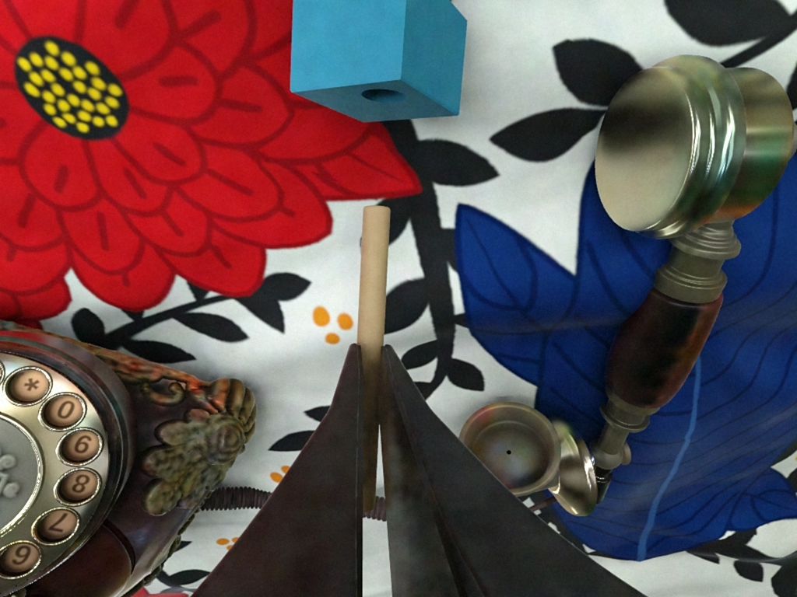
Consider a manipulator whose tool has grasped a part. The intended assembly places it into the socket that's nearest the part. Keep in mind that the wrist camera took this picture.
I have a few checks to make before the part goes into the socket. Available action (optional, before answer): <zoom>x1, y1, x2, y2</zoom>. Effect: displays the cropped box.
<zoom>210, 50, 550, 390</zoom>
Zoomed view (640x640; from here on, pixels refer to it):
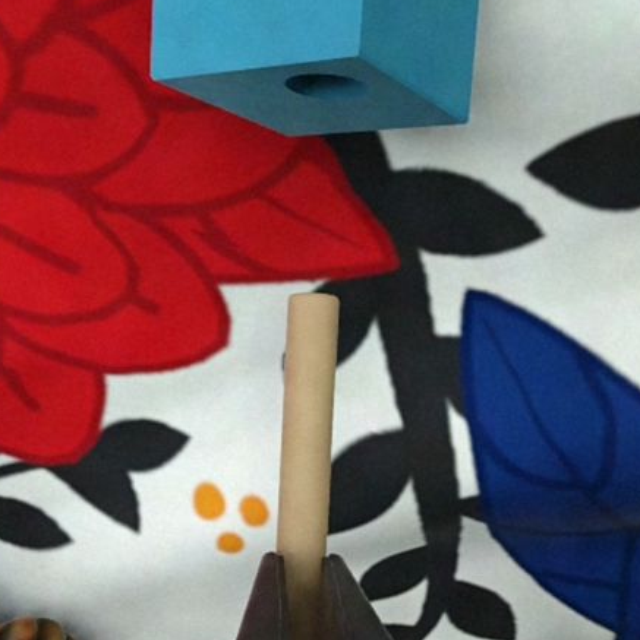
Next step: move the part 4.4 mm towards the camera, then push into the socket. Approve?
No. Tilt the part's rear end 4° away from the camera, pivoting on its leading end. Then make that move, and slide it straight in.
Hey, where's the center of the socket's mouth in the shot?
(328, 87)
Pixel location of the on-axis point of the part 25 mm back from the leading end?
(305, 459)
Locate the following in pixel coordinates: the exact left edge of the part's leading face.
(287, 293)
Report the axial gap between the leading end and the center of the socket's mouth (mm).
28.7
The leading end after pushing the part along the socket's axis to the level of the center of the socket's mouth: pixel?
(326, 96)
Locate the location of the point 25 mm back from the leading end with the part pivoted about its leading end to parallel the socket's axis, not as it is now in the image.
(303, 458)
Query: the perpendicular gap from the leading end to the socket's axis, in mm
4.4
